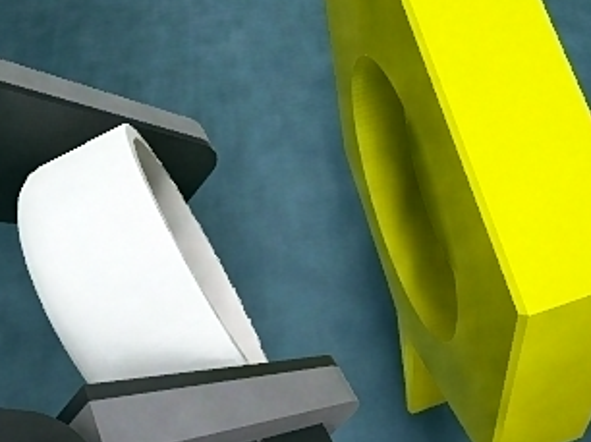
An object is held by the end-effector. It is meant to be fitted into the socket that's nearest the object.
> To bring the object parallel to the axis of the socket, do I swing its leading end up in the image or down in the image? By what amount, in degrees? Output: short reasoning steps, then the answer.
Leading end at (203, 256)
10 mm back along its center line: (135, 294)
If it were straight, that would be at (129, 278)
The difference has a component of 16.9 px down in the image
At about 7.49 px/mm, that's 16.9 / 7.49 = 2.3 mm
Its rear end leans asin(2.3 / 10) = 13° that way, so its leading end points up in the image
So: 13° down
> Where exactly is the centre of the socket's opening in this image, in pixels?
(396, 199)
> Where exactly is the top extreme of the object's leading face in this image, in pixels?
(131, 125)
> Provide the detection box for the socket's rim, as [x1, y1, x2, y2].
[352, 55, 456, 343]
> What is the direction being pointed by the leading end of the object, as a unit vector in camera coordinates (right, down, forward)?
[0.86, -0.47, 0.19]
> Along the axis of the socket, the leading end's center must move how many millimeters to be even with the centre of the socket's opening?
28.1 mm
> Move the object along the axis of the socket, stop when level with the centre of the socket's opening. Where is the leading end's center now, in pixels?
(397, 199)
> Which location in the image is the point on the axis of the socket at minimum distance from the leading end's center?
(203, 255)
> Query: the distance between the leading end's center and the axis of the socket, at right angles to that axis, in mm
0.1
